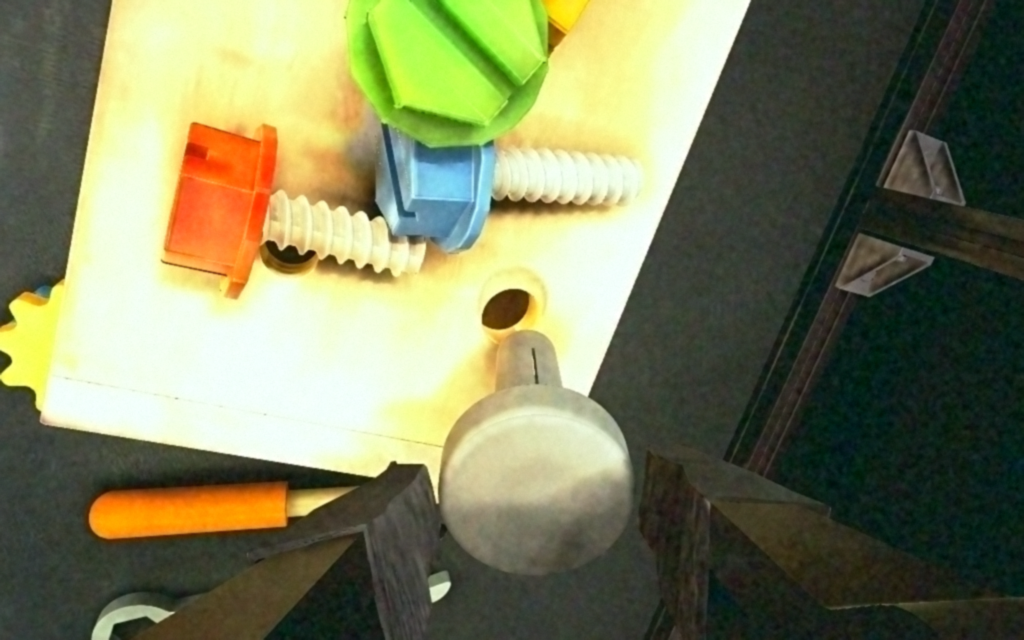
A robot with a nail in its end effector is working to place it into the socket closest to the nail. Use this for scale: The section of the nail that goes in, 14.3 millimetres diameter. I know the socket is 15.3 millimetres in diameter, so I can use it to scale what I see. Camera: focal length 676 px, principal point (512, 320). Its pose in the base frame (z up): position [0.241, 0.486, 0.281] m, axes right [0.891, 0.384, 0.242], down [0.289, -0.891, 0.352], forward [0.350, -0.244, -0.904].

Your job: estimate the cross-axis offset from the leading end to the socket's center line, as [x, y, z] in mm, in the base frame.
[-2.4, 4.4, 0.0]

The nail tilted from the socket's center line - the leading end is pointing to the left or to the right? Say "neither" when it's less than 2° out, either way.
Right

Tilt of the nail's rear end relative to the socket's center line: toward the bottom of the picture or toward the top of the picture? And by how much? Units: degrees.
Down, 1°

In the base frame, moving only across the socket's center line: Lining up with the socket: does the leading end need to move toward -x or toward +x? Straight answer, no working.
-x

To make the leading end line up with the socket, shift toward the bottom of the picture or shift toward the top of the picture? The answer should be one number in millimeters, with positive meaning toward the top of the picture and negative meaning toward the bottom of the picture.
5.1

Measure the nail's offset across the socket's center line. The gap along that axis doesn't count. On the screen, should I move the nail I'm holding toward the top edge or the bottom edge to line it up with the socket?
top

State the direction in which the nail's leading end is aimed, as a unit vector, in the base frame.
[0.20, 0.11, -0.97]

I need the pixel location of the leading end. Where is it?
(526, 356)

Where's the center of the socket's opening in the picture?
(511, 318)

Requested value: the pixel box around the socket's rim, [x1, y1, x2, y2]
[481, 288, 541, 346]

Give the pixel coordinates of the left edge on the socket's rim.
(481, 320)

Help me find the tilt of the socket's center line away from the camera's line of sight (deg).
25°

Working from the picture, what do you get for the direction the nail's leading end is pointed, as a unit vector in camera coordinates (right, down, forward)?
[-0.01, -0.38, 0.93]

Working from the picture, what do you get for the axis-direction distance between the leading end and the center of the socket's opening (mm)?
12.5 mm

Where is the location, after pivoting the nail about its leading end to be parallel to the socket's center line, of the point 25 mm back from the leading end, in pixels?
(558, 405)

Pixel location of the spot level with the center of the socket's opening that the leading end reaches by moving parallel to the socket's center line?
(513, 336)
